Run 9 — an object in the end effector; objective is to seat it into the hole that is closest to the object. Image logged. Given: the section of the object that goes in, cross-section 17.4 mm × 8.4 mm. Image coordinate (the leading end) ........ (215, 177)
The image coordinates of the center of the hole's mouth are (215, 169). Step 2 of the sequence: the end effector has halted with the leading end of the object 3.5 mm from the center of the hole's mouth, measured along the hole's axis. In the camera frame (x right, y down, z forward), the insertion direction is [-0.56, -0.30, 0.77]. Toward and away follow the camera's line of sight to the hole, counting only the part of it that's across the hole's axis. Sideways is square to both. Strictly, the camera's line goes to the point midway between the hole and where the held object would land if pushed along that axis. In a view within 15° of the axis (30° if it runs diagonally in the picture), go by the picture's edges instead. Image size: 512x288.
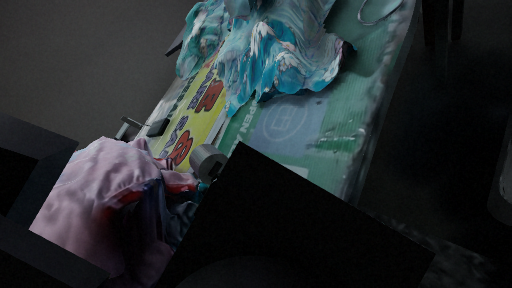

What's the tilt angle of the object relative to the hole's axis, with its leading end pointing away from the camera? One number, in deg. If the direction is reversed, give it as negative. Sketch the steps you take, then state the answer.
Leading end at (215, 177)
10 mm back along its center line: (219, 182)
If it were straight, that would be at (219, 182)
The difference has a component of 0.1 px farther from the camera
At about 0.75 px/mm, that's 0.1 / 0.75 = 0.1 mm
Its tail end leans asin(0.1 / 10) = 1° that way, so its leading end points closer to the camera
Answer: -1
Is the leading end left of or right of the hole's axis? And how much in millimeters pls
6.2 mm left
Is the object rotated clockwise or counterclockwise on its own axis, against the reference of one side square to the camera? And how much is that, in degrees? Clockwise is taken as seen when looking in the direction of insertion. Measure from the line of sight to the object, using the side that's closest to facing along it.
23° counterclockwise
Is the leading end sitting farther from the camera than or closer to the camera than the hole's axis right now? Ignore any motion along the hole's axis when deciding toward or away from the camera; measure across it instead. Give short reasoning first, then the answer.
Leading end at (215, 177), hole at (215, 169)
Gap along the axis ≈ 3.5 mm
Pushed straight in, it lands at (214, 176)
Its miss has a component of 4.3 px farther from the camera
Scale that way ≈ 0.75 px/mm
Offset = 4.3 / 0.75 = 5.7 mm
Answer: farther
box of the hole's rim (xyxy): [207, 160, 223, 178]
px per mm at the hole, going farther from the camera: 0.8
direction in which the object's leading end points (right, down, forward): [-0.56, -0.31, 0.77]
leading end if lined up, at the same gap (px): (216, 170)
